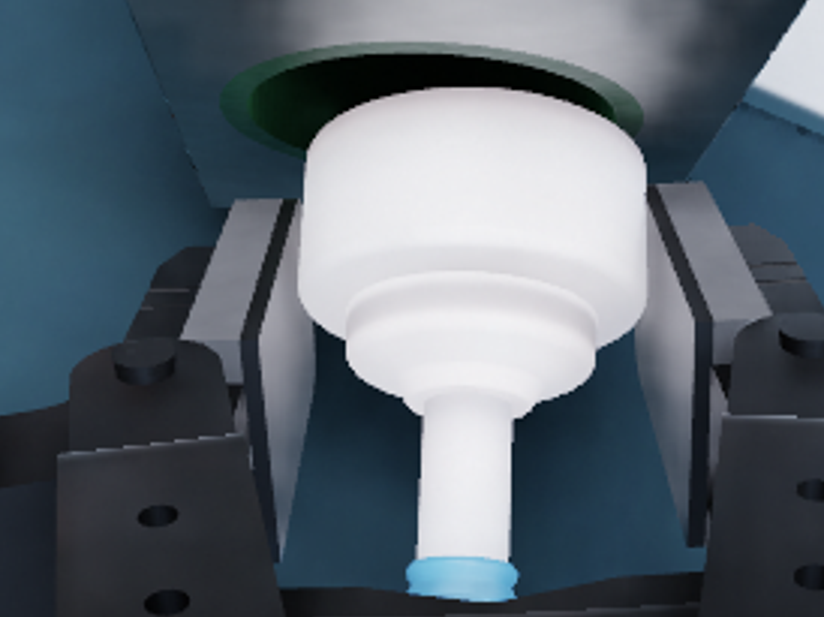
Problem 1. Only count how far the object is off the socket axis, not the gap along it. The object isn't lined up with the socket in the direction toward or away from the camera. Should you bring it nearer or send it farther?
Nearer
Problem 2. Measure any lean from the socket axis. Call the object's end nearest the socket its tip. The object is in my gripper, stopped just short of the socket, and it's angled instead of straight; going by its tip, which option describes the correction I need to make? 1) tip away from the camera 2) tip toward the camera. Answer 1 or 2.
2
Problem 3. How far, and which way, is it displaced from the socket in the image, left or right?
5 mm right
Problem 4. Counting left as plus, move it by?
5 mm
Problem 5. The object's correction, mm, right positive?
-5 mm
